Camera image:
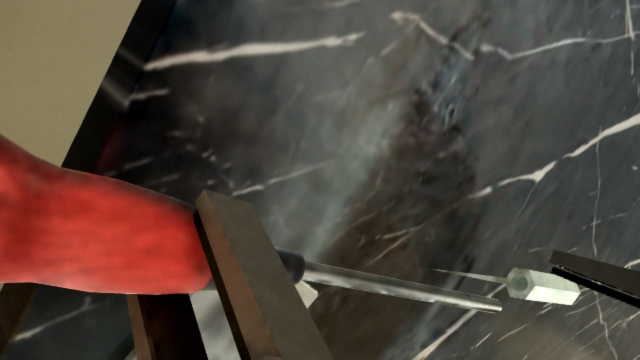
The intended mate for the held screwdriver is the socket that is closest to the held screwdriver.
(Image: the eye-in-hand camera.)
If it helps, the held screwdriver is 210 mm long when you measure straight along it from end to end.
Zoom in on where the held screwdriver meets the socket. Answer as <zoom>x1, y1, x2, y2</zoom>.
<zoom>450, 260, 550, 360</zoom>
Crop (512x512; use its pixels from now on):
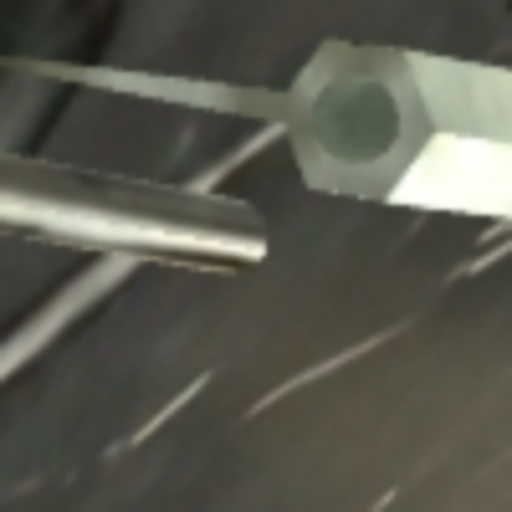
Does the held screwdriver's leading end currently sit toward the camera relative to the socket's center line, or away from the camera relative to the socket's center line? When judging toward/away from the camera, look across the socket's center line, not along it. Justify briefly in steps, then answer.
Leading end at (239, 237), socket at (354, 119)
Gap along the axis ≈ 11.3 mm
Pushed straight in, it lands at (317, 245)
Its miss has a component of 27.8 px away from the camera
Scale that way ≈ 12.41 px/mm
Offset = 27.8 / 12.41 = 2.2 mm
=> Away
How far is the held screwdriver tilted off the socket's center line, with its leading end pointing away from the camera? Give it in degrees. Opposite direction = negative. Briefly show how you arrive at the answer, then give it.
If it were straight, the held screwdriver would be seen about 30° from end-on
It's seen about 32° from end-on
Its tail end leans 32 - 30 = 2° away from the camera, so its leading end points toward the camera
=> -2
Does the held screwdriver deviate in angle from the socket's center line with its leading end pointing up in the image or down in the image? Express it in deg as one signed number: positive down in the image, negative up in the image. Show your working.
Leading end at (239, 237)
20 mm back along its center line: (78, 207)
If it were straight, that would be at (88, 222)
The difference has a component of 13.8 px up in the image
At about 14.83 px/mm, that's 13.8 / 14.83 = 0.9 mm
Its tail end leans asin(0.9 / 20) = 3° that way, so its leading end points down in the image
=> 3
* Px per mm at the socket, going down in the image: 13.4
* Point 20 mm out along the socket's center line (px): (215, 97)
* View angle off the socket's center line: 28°
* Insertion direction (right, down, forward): [0.72, 0.19, 0.67]
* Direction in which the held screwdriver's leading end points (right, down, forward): [0.74, 0.24, 0.63]
